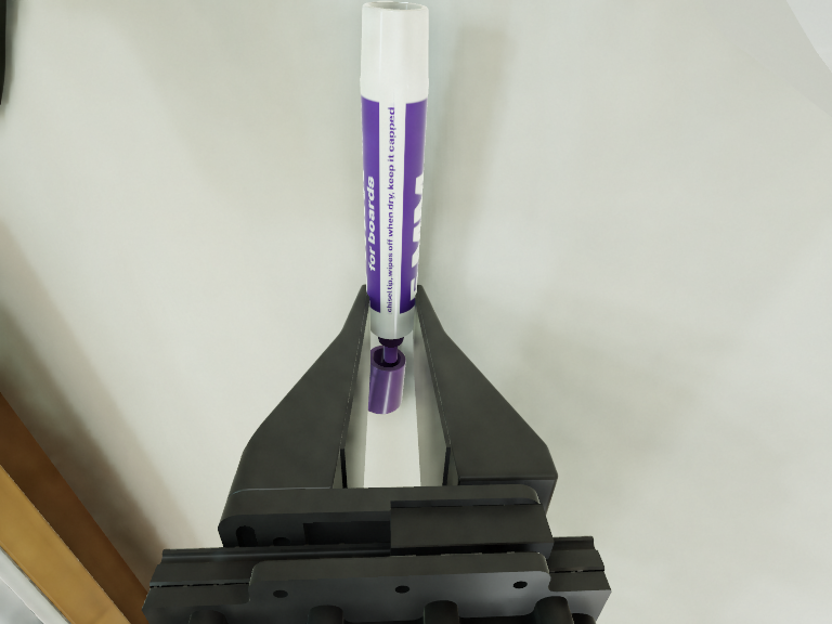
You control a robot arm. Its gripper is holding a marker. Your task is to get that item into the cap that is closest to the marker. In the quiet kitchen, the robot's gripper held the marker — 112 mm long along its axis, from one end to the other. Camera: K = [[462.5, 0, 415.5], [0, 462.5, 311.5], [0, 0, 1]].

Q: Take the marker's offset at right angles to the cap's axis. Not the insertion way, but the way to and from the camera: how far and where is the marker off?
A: 7.2 mm too close to the camera
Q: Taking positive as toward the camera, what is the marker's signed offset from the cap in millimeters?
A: +7.2 mm
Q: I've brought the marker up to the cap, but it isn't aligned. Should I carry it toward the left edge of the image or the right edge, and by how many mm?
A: The left edge, 1.8 mm
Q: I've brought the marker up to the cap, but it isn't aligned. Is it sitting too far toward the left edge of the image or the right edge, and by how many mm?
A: The right edge, 1.8 mm
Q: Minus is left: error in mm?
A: 1.8 mm
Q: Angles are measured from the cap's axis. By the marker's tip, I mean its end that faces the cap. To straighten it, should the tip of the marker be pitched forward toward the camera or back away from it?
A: The tip should be pitched forward toward the camera.
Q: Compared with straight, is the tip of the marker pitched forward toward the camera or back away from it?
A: The tip is pitched back away from the camera.
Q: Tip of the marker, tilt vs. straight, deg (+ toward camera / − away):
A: -4°
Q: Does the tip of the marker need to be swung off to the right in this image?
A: No.
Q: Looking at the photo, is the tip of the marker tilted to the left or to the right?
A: To the right.
